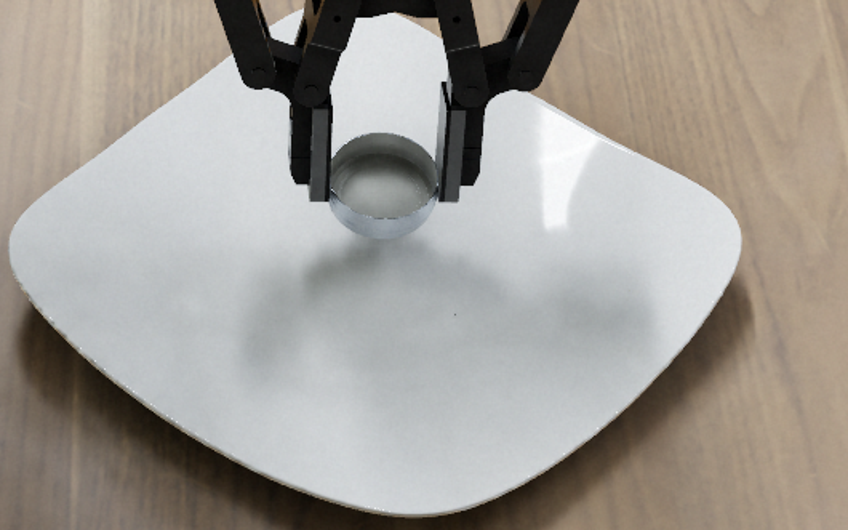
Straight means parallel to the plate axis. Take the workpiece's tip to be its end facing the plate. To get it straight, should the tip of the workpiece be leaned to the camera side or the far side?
Lean it 9° to the camera side.
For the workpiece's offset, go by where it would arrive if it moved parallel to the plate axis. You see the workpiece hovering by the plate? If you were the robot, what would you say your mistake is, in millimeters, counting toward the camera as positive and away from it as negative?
-21 mm
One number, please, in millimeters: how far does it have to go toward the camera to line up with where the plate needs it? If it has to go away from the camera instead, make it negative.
+21 mm
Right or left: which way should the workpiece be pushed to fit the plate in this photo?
It should be pushed to the right.
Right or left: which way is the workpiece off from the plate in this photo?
It's off to the left.
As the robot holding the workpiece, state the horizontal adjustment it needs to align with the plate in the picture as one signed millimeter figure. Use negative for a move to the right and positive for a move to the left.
-1 mm
